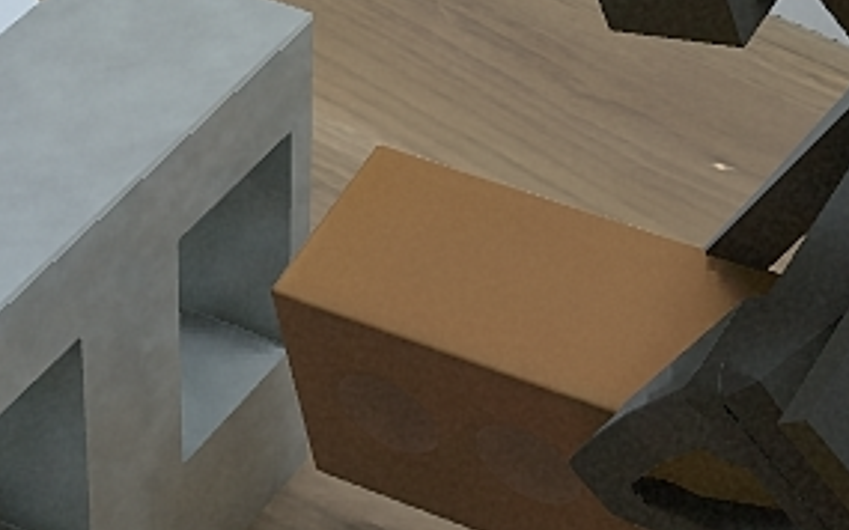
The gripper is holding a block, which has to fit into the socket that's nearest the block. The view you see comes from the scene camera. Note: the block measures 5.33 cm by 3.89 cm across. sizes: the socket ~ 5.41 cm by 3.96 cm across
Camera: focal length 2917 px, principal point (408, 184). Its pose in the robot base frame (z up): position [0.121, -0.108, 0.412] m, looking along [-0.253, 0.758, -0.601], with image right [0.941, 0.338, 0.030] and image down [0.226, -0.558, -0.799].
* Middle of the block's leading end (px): (343, 308)
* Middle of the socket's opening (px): (236, 298)
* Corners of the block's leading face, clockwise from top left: (375, 139), (412, 325), (313, 472), (267, 289)
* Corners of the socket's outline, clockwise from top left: (177, 240), (291, 129), (289, 349), (182, 465)
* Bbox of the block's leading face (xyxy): [267, 139, 412, 472]
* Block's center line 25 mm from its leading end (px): (462, 349)
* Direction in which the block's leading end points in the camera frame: [-0.87, -0.28, 0.41]

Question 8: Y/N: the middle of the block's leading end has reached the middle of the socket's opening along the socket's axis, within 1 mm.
No
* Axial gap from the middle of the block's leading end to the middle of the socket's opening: 22 mm
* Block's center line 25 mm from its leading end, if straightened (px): (463, 353)
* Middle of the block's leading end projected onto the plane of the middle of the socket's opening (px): (241, 269)
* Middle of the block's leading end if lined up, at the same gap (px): (338, 337)

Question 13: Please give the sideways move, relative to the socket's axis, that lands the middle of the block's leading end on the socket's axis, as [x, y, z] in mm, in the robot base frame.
[-0.3, -1.7, -5.7]

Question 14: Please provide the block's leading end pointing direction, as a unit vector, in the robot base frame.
[-0.98, 0.17, -0.05]

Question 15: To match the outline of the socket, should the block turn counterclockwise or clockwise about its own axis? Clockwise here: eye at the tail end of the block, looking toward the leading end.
Clockwise

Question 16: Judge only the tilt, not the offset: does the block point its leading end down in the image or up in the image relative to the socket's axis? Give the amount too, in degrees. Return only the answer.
1° down

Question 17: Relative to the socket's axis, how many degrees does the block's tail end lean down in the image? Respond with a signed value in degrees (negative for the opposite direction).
-1

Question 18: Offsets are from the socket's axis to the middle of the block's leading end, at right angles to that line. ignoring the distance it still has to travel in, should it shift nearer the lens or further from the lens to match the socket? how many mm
further from the lens, 3 mm

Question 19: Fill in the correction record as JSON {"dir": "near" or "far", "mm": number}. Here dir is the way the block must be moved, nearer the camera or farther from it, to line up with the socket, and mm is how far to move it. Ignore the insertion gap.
{"dir": "far", "mm": 3}

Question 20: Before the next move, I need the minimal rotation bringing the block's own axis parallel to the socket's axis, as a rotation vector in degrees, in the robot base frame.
[0, 3, 1]

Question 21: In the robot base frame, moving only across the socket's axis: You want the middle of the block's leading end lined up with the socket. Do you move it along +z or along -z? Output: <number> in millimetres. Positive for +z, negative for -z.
-6

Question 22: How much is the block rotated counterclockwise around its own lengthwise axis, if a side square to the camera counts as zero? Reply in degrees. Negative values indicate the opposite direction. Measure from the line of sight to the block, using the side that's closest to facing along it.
-34
